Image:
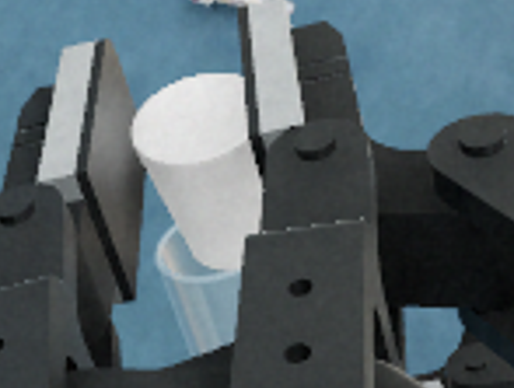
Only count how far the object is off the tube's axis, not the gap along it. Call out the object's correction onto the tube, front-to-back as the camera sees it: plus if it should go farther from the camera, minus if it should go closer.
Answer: +8.1 mm

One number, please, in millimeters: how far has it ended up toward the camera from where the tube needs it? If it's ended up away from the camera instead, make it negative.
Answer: +8.1 mm

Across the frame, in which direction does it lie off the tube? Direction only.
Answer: right

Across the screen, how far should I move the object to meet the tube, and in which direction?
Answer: 3.7 mm to the left

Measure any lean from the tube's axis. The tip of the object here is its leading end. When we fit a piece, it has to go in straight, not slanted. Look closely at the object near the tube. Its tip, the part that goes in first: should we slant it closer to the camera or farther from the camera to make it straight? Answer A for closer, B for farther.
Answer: A
